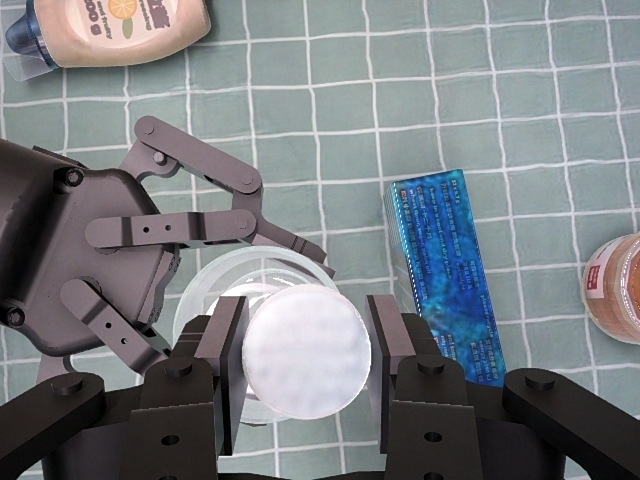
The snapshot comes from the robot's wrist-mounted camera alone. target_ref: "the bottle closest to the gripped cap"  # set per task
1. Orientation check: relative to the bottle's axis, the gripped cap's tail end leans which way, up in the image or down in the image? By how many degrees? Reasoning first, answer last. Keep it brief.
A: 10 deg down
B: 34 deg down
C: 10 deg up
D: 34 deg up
Leading end at (306, 343)
10 mm back along its center line: (306, 353)
If it were straight, that would be at (307, 346)
The difference has a component of 7.3 px down in the image
At about 4.32 px/mm, that's 7.3 / 4.32 = 1.7 mm
Its tail end leans asin(1.7 / 10) = 10° that way, so its leading end points up in the image
So: A

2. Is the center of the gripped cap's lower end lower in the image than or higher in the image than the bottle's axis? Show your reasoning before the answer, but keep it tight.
Leading end at (306, 343), bottle at (251, 340)
Gap along the axis ≈ 6.3 mm
Pushed straight on, it lands at (306, 342)
Its miss has a component of 2.8 px down in the image
Scale that way ≈ 3.9 px/mm
Offset = 2.8 / 3.9 = 0.7 mm
So: Lower

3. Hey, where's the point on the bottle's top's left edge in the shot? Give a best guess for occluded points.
(200, 340)

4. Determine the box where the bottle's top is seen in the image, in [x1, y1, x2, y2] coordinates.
[201, 289, 302, 391]

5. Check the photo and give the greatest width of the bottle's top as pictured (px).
102

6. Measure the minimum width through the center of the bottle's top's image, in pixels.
100

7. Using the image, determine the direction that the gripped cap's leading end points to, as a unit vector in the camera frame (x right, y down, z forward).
[-0.02, -0.06, 1.00]
